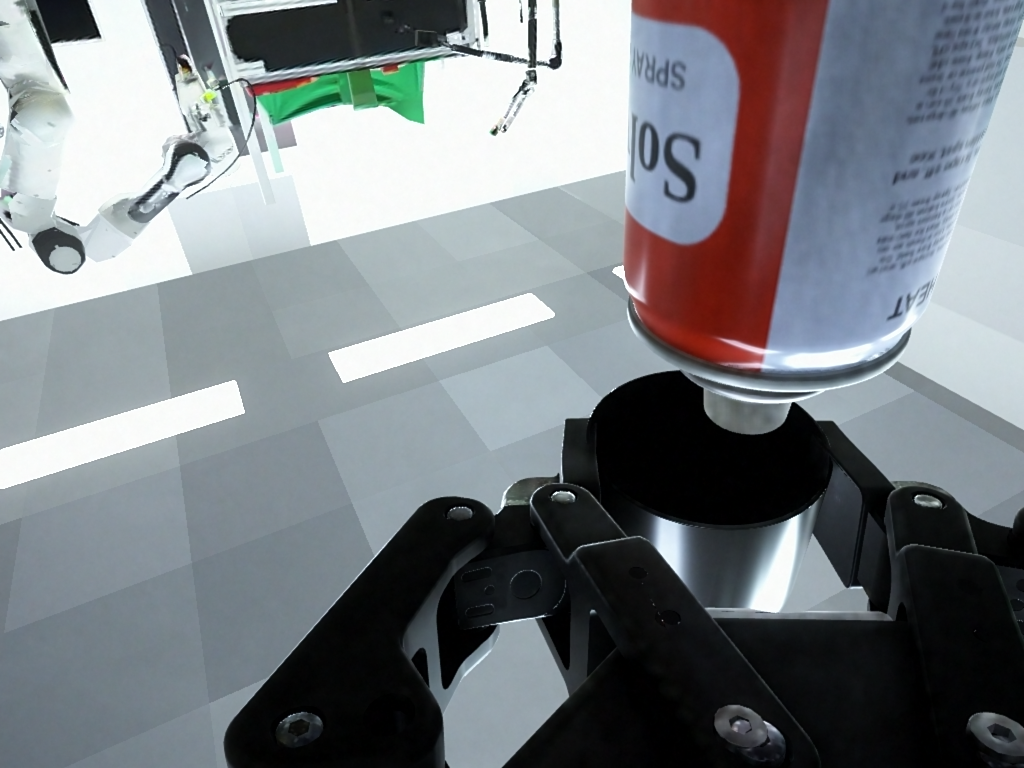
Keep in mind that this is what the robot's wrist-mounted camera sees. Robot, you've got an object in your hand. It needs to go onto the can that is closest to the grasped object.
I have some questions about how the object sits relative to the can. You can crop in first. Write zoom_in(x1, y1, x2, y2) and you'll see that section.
zoom_in(560, 370, 890, 700)
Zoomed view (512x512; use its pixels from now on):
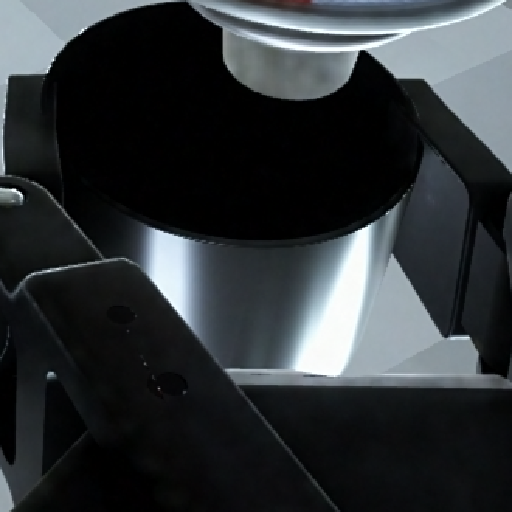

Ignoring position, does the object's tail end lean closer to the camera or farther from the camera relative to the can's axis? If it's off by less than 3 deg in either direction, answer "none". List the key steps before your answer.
Leading end at [224, 104]
30 mm back along its center line: [202, 246]
If it were straight, that would be at [206, 248]
The difference has a component of 1.0 px farther from the camera
At about 4.64 px/mm, that's 1.0 / 4.64 = 0.2 mm
Its tail end leans asin(0.2 / 30) = 0° that way
So: none

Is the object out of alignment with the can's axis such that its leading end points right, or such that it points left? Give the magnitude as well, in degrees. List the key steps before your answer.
Leading end at [224, 104]
30 mm back along its center line: [202, 246]
If it were straight, that would be at [206, 248]
The difference has a component of 3.6 px left
At about 6.53 px/mm, that's 3.6 / 6.53 = 0.6 mm
Its tail end leans asin(0.6 / 30) = 1° that way, so its leading end points right
So: 1 deg right

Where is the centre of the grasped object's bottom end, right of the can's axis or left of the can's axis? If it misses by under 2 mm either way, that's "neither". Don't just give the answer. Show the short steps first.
Leading end at [224, 104], can at [286, 64]
Gap along the axis ≈ 8.8 mm
Pushed straight on, it lands at [231, 56]
Its miss has a component of 55.4 px left
Scale that way ≈ 7.65 px/mm
Offset = 55.4 / 7.65 = 7.2 mm
So: left
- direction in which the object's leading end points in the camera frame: [-0.05, -0.80, -0.59]
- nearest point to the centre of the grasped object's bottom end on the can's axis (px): [277, 113]
